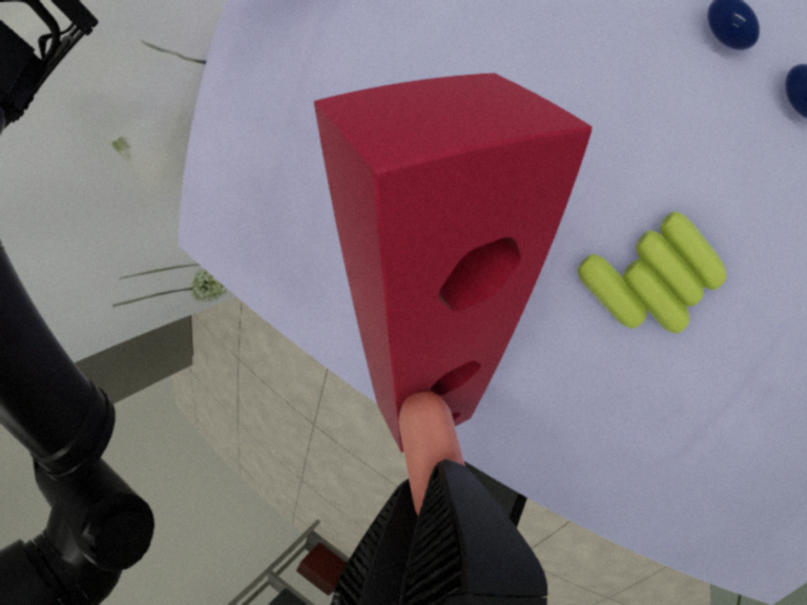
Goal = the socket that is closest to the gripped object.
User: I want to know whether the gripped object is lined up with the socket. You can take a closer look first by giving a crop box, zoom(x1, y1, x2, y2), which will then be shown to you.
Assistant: zoom(270, 240, 510, 480)
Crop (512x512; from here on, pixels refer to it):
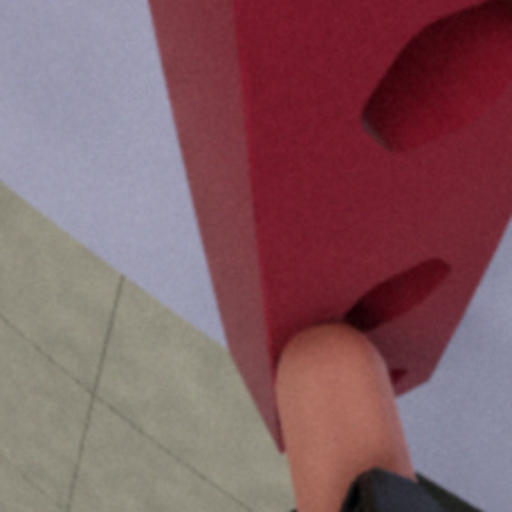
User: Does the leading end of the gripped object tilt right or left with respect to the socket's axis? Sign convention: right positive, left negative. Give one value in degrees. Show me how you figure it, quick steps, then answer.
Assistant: Leading end at (322, 338)
20 mm back along its center line: (343, 436)
If it were straight, that would be at (373, 429)
The difference has a component of 27.6 px left
At about 5.61 px/mm, that's 27.6 / 5.61 = 4.9 mm
Its rear end leans asin(4.9 / 20) = 14° that way, so its leading end points right
So: 14
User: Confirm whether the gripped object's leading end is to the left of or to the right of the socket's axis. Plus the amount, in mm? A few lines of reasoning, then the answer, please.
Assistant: Leading end at (322, 338), socket at (395, 298)
Gap along the axis ≈ 1.8 mm
Pushed straight in, it lands at (317, 330)
Its miss has a component of 83.1 px left
Scale that way ≈ 5.17 px/mm
Offset = 83.1 / 5.17 = 16.1 mm
So: Left, 16.1 mm
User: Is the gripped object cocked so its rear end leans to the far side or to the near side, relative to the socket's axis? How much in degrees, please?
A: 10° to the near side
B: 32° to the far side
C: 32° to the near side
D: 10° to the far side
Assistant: A
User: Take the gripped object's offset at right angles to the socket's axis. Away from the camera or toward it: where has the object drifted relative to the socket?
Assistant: Toward it
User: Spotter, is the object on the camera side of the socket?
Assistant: Yes
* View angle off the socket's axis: 73°
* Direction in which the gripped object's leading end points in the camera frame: [-0.17, -0.73, 0.66]
